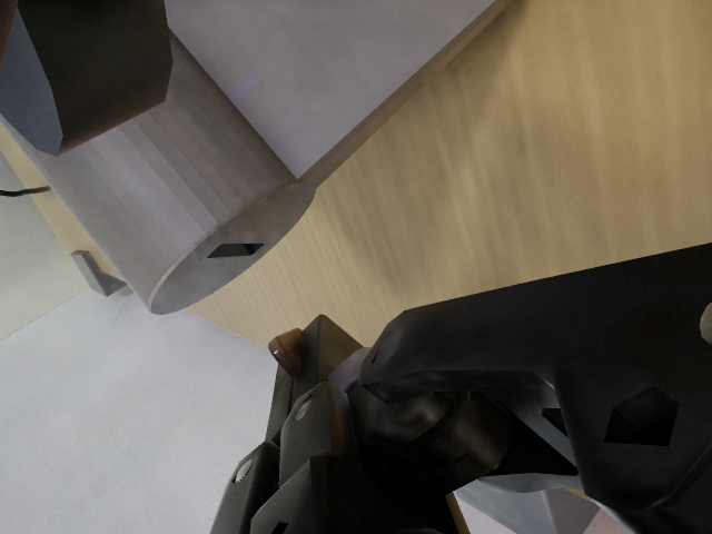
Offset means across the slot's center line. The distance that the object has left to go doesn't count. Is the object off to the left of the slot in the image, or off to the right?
It's off to the left.

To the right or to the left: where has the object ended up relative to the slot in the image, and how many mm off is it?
To the left, 4 mm
